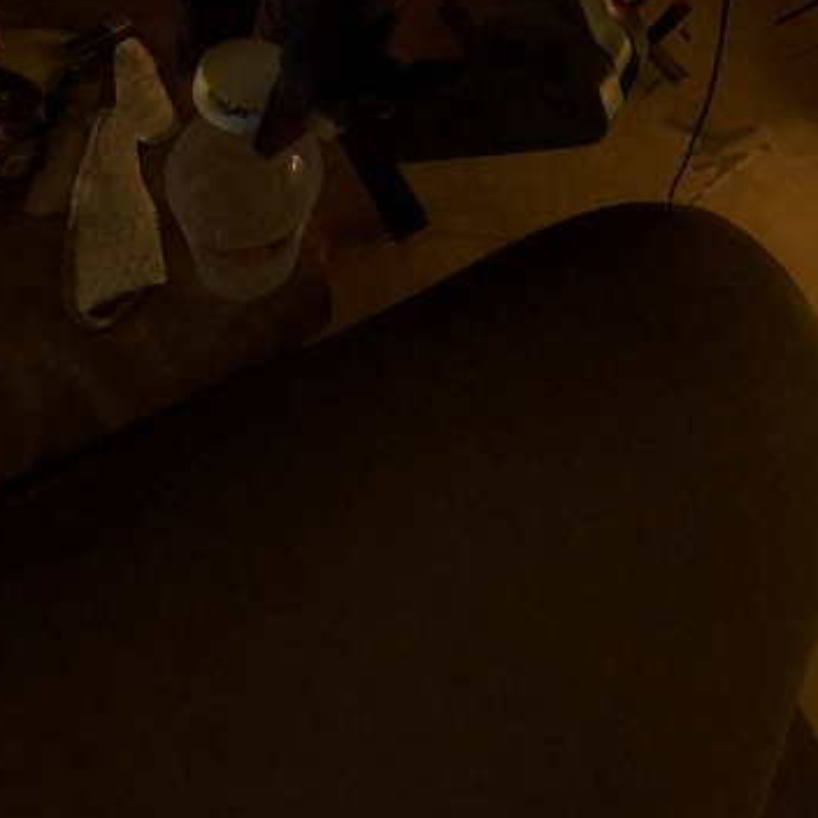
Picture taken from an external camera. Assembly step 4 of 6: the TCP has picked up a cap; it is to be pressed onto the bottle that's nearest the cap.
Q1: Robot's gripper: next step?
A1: Swing the cap's upper end 11° to the left, pivoting on its leading end. Shift the cap 11.2 mm further from the camera. Then push it straight on.

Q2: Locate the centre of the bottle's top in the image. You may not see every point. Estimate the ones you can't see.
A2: [248, 119]

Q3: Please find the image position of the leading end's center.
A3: [247, 94]

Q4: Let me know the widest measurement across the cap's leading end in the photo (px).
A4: 104

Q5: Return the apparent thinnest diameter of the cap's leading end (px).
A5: 78

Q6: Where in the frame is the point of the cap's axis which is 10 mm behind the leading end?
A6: [253, 75]

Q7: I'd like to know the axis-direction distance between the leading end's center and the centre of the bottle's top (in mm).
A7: 34.3

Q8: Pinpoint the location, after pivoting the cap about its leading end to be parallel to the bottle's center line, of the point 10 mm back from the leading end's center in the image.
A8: [246, 75]

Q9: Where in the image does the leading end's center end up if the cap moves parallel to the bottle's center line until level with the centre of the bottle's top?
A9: [247, 146]

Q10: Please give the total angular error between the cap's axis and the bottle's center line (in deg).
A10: 11
